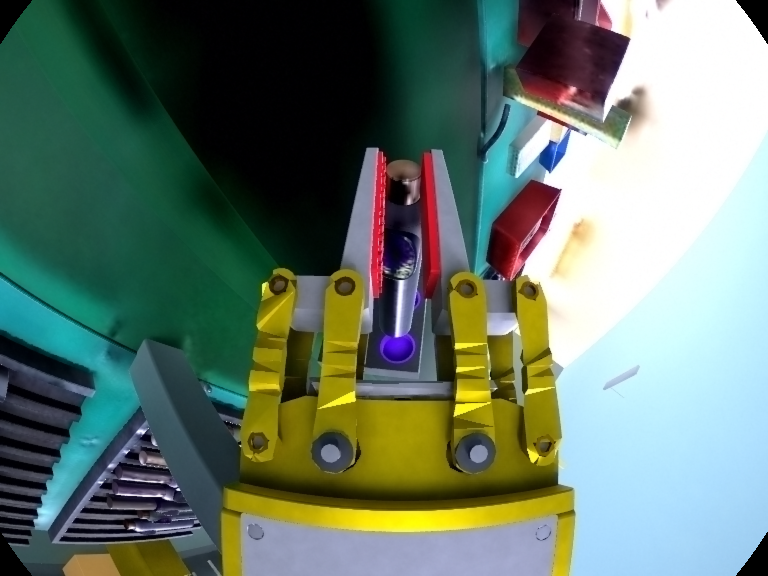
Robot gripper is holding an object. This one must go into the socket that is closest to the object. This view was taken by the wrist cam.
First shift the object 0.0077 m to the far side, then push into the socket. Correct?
No. Swing the object's back end 5.9° left, pivoting on its leading end. Then make that move, and slide it straight in.
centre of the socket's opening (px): (397, 346)
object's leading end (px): (395, 323)
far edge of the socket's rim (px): (395, 332)
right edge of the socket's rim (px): (413, 343)
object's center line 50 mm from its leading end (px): (397, 291)
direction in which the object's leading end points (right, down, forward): [0.00, 0.54, 0.84]
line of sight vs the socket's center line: 23.3°

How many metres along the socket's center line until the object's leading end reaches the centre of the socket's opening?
Can't tell exactly at this size: about 0.0410 to 0.0740 m. A closer look would settle it.
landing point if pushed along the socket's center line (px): (400, 353)
